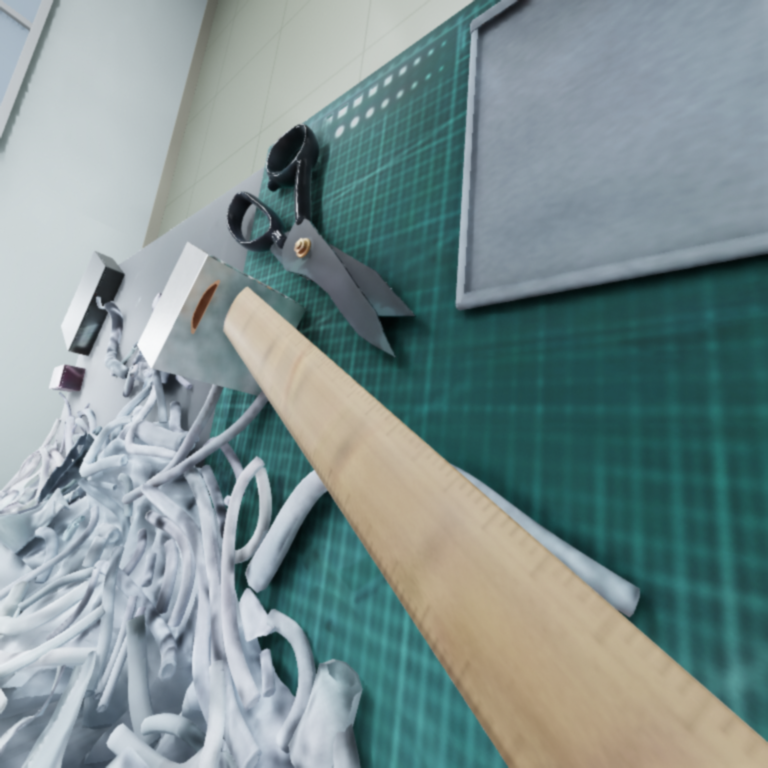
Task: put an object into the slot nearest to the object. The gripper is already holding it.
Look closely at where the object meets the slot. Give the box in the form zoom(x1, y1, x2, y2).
zoom(190, 230, 380, 420)
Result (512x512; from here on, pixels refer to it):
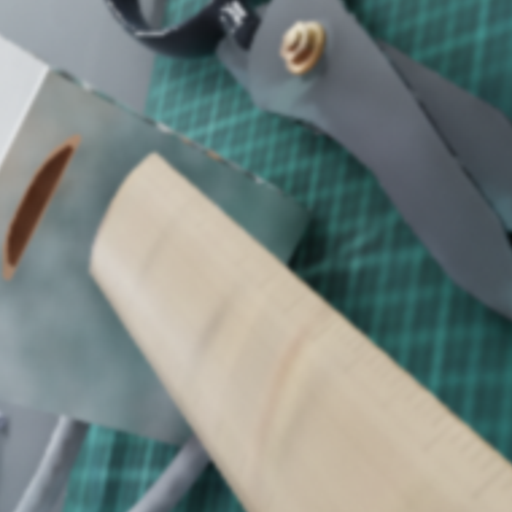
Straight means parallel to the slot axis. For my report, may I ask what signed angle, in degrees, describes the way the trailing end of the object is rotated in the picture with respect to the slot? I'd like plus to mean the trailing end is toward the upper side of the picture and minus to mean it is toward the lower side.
+5°
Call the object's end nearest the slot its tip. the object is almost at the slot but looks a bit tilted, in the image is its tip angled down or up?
its tip is angled down.
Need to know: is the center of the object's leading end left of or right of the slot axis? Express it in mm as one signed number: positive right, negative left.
10.3
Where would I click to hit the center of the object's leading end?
[117, 211]
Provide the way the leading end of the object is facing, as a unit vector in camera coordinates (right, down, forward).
[-0.53, -0.42, 0.74]
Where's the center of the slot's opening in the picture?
[33, 204]
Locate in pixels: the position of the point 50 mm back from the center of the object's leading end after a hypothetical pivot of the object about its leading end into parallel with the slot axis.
[237, 306]
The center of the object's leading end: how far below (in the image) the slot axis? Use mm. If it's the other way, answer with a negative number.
-1.6
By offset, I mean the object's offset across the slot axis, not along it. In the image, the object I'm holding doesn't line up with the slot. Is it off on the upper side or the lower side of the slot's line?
upper
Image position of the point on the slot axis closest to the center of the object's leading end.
[65, 233]
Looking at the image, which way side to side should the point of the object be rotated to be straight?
Left
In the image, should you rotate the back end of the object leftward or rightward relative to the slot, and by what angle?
Rightward, 8°
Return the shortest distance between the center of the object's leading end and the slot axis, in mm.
10.5 mm
